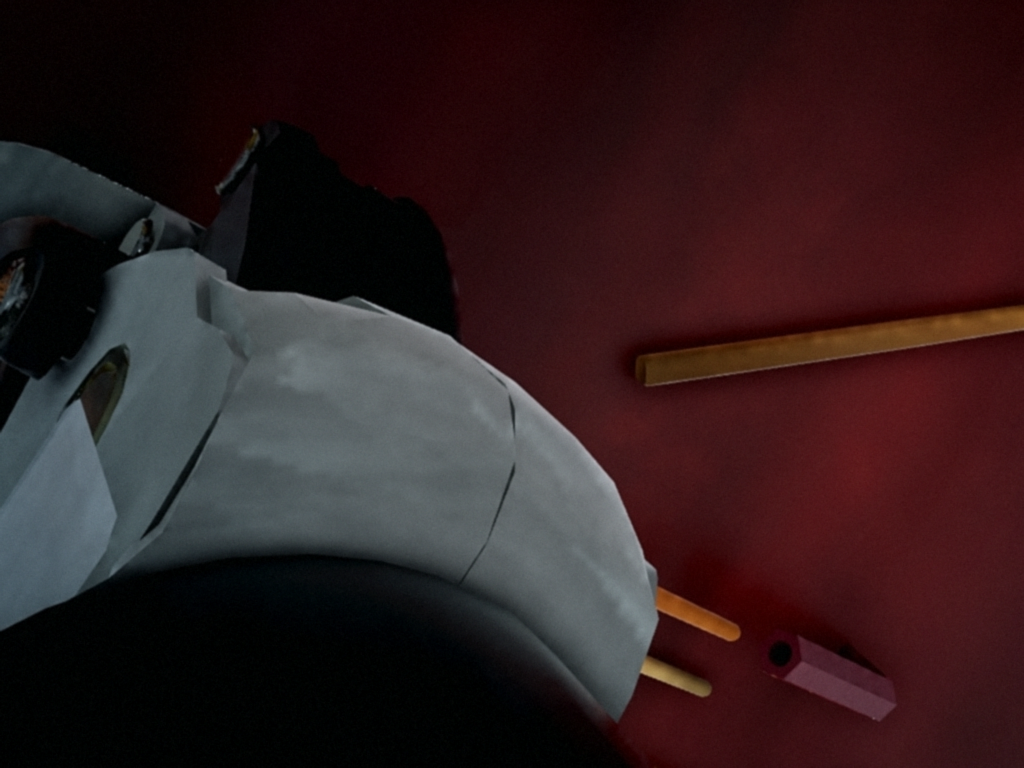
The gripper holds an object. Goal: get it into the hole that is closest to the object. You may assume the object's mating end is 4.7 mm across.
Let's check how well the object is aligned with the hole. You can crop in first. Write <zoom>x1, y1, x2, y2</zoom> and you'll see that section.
<zoom>610, 540, 800, 730</zoom>
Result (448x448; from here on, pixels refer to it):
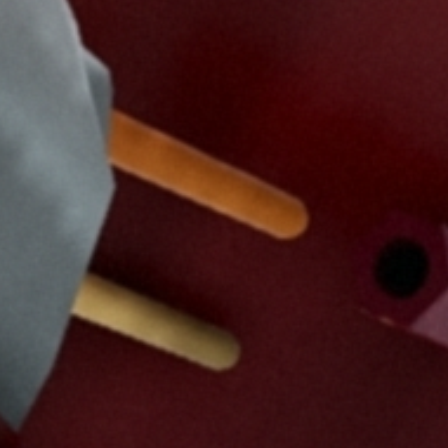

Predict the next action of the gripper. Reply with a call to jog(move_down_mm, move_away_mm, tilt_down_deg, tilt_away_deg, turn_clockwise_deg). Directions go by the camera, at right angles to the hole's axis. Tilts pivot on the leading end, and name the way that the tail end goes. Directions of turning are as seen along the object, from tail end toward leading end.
jog(-0.2, -6.6, 0, -5, 0)

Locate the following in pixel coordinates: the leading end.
(295, 221)

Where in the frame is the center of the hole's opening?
(401, 267)

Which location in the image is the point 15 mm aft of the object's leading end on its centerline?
(201, 177)

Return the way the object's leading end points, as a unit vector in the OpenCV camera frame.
[0.73, 0.41, 0.55]

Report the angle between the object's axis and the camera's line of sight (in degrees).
41.1

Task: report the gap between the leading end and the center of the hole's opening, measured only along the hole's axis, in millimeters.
10.3

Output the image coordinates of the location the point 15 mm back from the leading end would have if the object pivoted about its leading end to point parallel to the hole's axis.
(210, 182)

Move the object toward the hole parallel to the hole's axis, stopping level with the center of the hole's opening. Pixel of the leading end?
(350, 246)
